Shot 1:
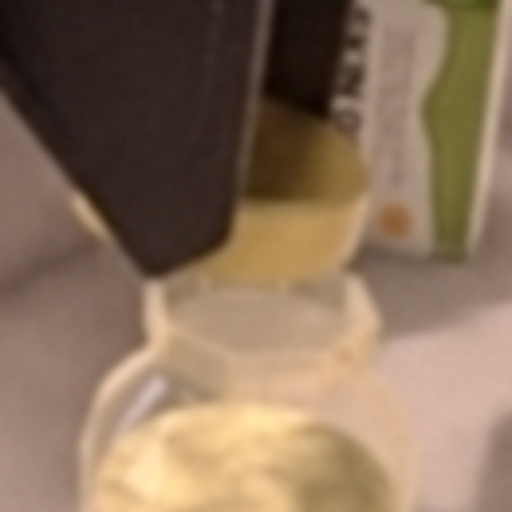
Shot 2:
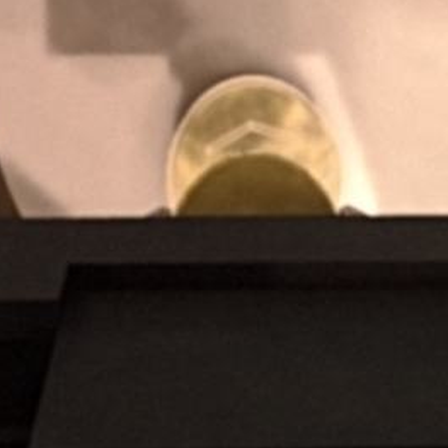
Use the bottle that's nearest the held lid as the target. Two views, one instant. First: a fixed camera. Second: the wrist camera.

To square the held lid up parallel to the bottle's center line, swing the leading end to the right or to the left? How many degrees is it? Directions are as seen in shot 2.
0°
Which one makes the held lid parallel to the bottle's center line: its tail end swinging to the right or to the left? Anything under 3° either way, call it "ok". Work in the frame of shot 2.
ok
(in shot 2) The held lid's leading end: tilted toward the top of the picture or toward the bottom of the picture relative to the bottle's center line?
down
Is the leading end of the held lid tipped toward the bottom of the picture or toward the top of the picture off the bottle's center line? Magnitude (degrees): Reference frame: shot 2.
down, 8°
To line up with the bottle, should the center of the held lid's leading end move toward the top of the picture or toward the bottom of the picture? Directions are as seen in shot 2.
up
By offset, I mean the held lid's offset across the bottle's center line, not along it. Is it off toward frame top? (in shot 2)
No
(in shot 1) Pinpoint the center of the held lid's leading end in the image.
(216, 208)
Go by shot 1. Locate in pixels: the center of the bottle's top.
(262, 300)
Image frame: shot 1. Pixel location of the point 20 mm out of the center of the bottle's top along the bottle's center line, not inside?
(272, 157)
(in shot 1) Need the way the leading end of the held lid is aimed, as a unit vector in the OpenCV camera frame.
[-0.14, 0.83, 0.54]
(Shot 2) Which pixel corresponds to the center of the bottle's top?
(257, 195)
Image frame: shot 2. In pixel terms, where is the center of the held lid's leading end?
(254, 245)
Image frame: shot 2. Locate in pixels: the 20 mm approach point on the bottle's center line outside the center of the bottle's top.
(260, 217)
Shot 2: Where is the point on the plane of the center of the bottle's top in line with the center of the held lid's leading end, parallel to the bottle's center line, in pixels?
(253, 230)
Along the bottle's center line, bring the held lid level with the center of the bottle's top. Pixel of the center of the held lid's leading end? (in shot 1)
(212, 285)
